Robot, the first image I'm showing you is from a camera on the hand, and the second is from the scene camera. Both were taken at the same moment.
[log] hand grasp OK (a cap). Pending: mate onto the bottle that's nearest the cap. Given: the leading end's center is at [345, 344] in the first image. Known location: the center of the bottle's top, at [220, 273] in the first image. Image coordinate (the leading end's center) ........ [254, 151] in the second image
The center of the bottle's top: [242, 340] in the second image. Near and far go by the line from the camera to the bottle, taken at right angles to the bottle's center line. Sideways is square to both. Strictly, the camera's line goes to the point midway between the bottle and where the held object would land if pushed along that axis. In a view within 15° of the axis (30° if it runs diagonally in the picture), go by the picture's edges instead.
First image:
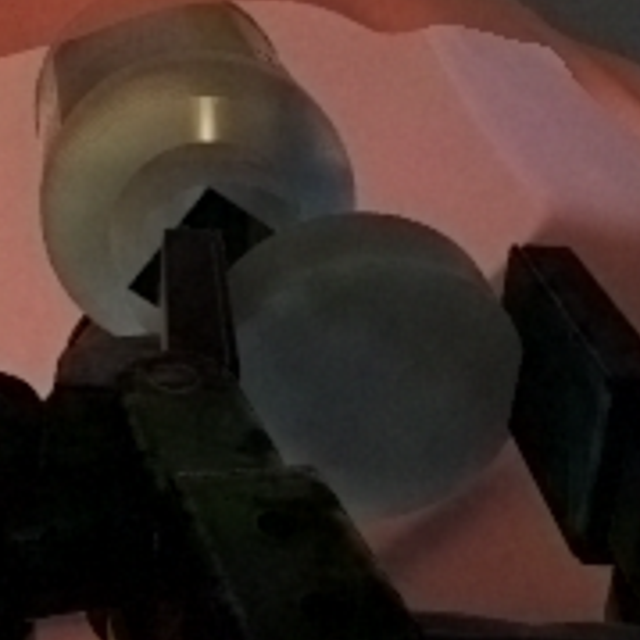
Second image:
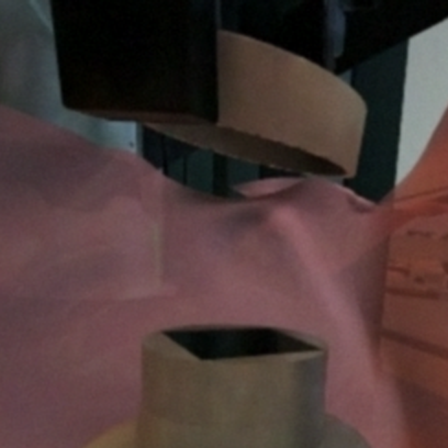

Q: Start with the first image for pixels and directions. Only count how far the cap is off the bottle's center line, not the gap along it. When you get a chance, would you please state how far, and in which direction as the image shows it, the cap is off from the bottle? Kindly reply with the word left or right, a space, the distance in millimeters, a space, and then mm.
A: right 12.2 mm
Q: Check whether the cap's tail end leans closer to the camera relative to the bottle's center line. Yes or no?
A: No
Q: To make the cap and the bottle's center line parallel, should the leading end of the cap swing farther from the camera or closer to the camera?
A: Farther
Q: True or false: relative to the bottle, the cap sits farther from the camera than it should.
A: False
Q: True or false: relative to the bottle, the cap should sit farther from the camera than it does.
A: True
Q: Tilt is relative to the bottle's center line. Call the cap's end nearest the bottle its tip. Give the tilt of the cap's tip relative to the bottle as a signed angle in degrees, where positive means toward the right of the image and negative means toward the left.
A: +3°
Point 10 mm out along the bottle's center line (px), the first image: [230, 301]
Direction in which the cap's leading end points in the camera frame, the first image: [0.00, -0.43, 0.90]
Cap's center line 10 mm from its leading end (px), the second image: [262, 95]
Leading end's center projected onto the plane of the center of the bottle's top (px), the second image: [245, 327]
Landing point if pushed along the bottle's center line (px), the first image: [291, 239]
